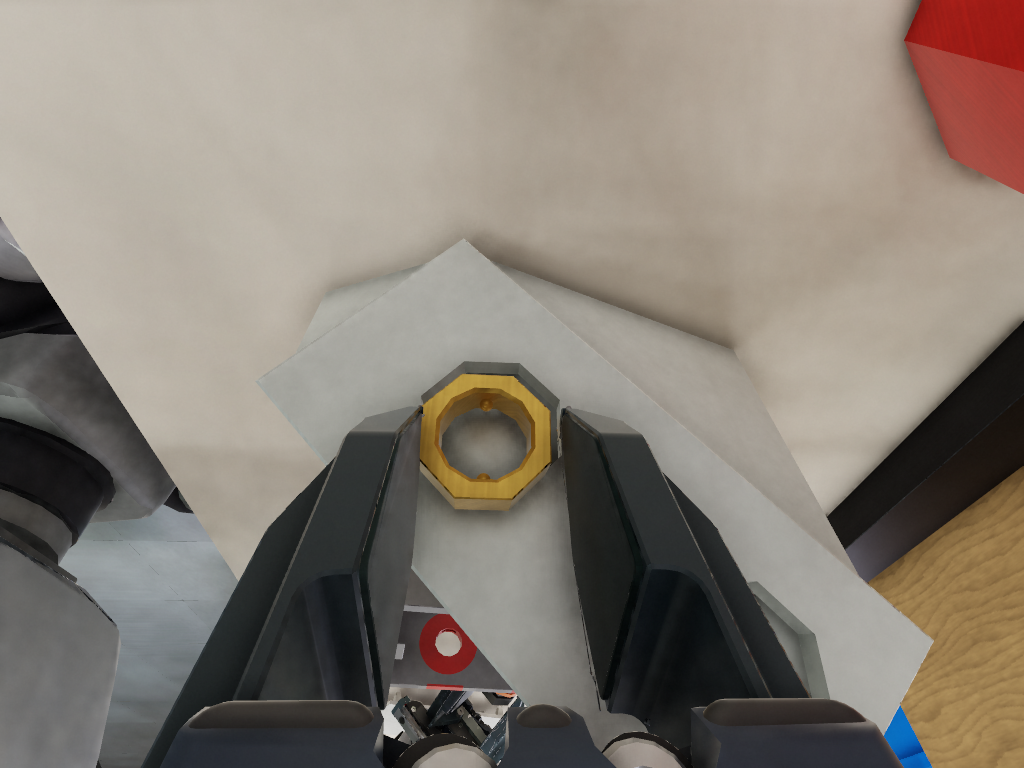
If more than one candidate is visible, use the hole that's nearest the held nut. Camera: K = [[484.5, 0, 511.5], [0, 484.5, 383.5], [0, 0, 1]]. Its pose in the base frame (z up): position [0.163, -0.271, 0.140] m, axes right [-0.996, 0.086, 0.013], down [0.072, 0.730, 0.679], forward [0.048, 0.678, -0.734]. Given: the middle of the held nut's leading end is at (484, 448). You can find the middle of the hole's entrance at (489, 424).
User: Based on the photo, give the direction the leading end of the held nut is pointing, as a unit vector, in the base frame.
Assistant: [0.16, 0.92, -0.35]
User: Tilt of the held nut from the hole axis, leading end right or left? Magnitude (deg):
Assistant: Left, 2 deg
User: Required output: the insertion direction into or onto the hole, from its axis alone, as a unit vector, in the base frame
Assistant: [0.12, 0.92, -0.36]
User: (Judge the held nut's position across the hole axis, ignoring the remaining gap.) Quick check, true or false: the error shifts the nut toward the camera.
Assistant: True
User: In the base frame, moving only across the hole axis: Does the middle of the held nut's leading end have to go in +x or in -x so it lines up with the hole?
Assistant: -x
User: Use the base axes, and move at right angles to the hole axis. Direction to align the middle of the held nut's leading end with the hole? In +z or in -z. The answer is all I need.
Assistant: -z
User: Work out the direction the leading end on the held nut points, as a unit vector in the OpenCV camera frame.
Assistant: [-0.08, 0.45, 0.89]
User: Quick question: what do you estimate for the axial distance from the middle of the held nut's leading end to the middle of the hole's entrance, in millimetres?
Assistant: 1.7 mm
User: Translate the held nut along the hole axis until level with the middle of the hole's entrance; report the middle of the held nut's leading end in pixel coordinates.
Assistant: (484, 451)
